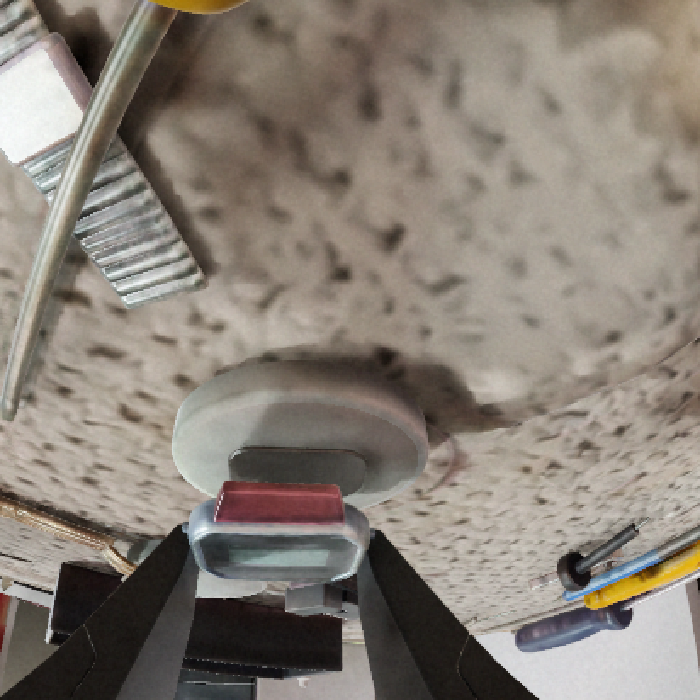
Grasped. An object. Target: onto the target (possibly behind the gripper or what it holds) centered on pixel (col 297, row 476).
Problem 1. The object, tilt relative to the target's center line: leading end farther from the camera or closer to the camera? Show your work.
If it were straight, the object would be seen about 69° from end-on
It's seen about 65° from end-on
Its tail end leans 69 - 65 = 4° closer to the camera, so its leading end points farther from the camera
=> farther

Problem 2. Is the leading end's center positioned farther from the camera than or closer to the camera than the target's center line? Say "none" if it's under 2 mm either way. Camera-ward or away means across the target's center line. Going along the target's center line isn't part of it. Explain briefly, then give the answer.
Leading end at (279, 527), target at (297, 476)
Gap along the axis ≈ 12.3 mm
Pushed straight on, it lands at (281, 474)
Its miss has a component of 1.5 px closer to the camera
Scale that way ≈ 2.06 px/mm
Offset = 1.5 / 2.06 = 0.7 mm
=> none

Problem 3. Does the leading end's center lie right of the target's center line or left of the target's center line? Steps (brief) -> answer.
Leading end at (279, 527), target at (297, 476)
Gap along the axis ≈ 12.3 mm
Pushed straight on, it lands at (281, 474)
Its miss has a component of 16.3 px left
Scale that way ≈ 4.6 px/mm
Offset = 16.3 / 4.6 = 3.5 mm
=> left
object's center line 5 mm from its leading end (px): (278, 549)
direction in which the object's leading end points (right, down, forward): [0.00, -0.72, 0.69]
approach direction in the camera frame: [0.01, -0.77, 0.64]
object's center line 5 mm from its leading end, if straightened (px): (278, 550)
